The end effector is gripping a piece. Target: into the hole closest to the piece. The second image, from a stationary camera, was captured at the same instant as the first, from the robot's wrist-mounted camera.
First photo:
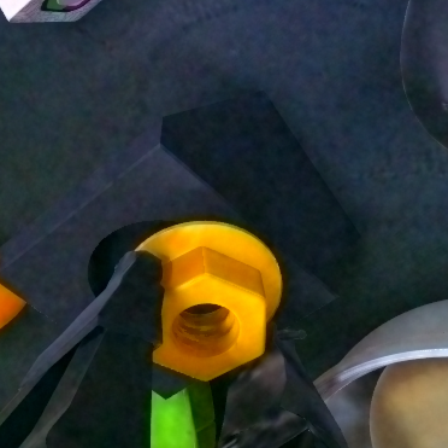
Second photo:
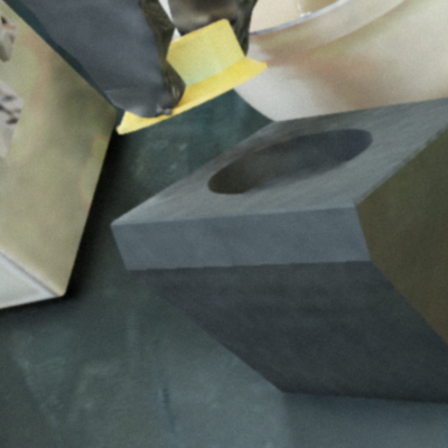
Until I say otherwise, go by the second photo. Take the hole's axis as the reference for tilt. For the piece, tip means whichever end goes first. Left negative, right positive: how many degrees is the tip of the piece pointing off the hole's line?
7°

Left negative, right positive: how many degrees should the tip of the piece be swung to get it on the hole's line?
-7°

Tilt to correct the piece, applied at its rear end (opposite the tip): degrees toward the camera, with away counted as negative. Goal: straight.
4°

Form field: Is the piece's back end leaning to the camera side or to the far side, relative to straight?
The back end leans 4° to the far side.

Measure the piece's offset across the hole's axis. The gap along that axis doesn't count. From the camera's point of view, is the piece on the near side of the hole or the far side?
The far side.

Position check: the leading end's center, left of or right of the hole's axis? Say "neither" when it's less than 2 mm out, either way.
left

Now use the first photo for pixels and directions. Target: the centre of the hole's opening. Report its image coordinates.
(162, 277)

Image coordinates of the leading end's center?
(200, 288)

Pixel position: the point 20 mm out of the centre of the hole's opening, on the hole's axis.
(157, 345)

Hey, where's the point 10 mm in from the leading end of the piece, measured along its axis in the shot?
(204, 322)

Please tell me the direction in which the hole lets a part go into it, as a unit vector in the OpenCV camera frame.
[0.05, -0.51, 0.86]

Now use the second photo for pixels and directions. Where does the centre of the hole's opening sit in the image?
(290, 160)

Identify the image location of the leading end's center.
(193, 99)

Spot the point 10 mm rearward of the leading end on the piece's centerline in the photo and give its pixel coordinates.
(173, 55)

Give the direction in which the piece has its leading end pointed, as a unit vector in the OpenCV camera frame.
[0.40, 0.89, 0.21]

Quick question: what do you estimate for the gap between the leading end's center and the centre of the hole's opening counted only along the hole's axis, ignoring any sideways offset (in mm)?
17

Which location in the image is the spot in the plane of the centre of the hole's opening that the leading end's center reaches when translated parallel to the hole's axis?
(217, 173)

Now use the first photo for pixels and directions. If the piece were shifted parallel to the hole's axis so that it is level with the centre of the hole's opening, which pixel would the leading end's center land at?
(201, 233)

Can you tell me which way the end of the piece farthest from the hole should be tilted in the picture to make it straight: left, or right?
Left
